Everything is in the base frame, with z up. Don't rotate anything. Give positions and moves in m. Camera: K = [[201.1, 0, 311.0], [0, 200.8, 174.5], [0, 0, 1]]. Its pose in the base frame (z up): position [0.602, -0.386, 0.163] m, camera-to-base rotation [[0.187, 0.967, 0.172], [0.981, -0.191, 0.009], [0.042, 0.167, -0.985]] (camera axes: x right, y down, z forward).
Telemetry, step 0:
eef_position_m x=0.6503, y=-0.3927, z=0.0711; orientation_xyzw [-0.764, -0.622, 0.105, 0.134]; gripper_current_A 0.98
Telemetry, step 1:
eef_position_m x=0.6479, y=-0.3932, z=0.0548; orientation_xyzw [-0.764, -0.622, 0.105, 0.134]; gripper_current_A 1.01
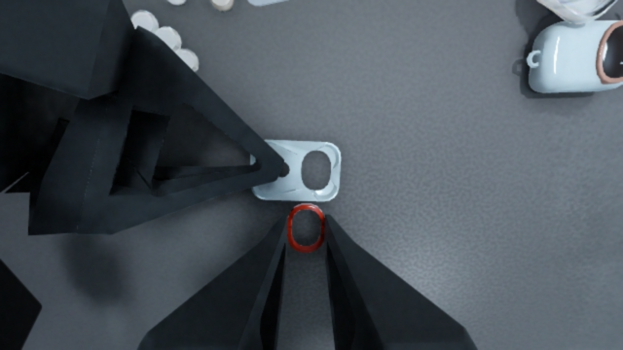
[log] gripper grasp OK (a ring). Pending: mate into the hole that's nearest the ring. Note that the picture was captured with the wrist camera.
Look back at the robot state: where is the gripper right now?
x=0.6479, y=-0.3932, z=0.0548

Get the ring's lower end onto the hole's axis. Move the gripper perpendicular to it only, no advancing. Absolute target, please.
x=0.6162, y=-0.3932, z=0.0548

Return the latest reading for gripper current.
1.01 A

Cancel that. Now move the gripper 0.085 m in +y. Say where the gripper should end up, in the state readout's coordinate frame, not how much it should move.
x=0.6479, y=-0.3082, z=0.0548
